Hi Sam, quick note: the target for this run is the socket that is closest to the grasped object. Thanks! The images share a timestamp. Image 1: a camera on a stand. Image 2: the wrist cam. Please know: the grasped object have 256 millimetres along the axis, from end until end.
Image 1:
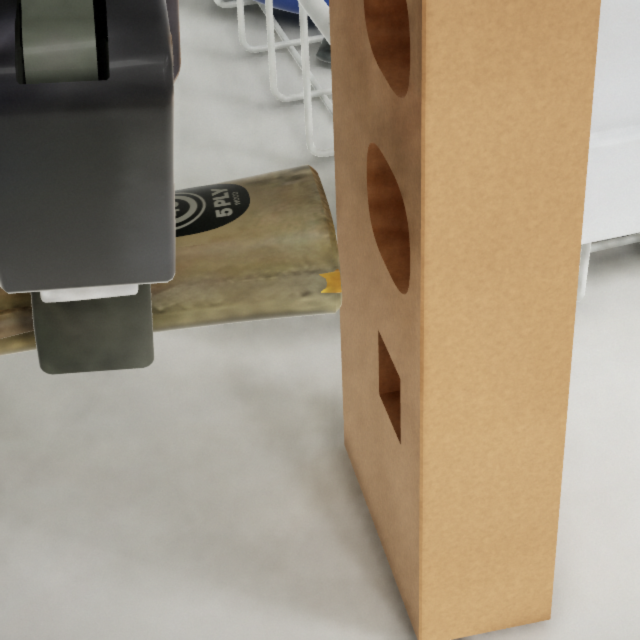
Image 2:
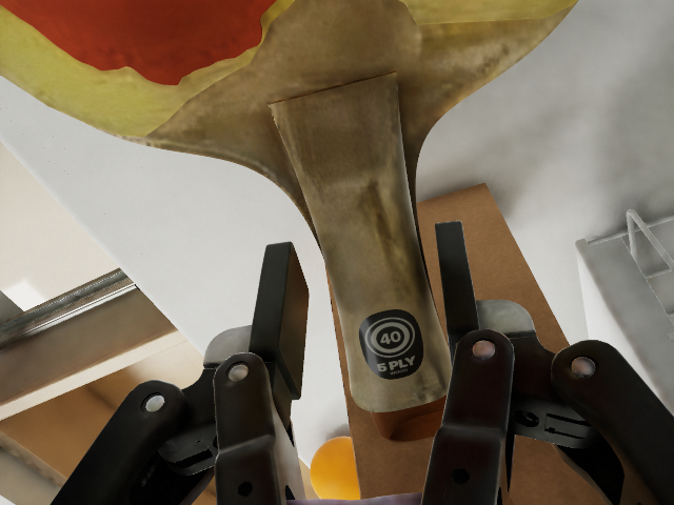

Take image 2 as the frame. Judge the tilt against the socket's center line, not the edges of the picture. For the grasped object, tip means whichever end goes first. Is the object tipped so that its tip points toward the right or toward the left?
Its tip points toward the left.
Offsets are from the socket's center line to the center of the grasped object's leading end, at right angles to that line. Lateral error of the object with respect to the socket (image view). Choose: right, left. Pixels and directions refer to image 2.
Left
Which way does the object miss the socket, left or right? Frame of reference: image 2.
left
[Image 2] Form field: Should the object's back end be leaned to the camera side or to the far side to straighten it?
The back end should be leaned 2° to the camera side.
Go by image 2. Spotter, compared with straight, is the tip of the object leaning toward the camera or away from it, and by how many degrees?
Toward the camera, 2°
